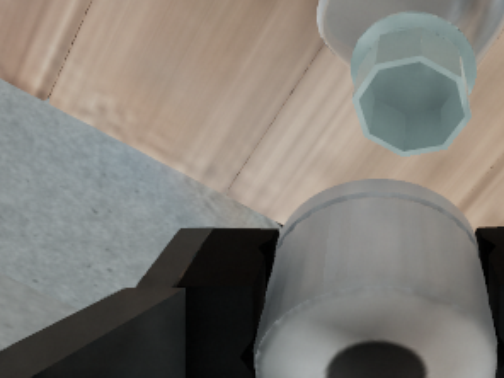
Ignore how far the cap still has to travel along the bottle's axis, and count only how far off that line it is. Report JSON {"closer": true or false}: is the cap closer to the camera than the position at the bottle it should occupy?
{"closer": false}

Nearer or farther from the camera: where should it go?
nearer

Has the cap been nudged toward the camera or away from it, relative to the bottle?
Away from it

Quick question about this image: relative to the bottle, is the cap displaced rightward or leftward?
It's displaced leftward.

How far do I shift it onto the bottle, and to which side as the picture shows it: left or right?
4.4 mm to the right

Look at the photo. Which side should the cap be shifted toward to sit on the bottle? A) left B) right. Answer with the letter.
B

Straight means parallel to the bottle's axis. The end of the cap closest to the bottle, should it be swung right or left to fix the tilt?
It should be swung right.

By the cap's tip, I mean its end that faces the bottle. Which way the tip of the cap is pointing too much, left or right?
It points too much to the left.

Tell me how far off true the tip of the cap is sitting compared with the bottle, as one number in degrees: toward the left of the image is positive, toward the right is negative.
4°
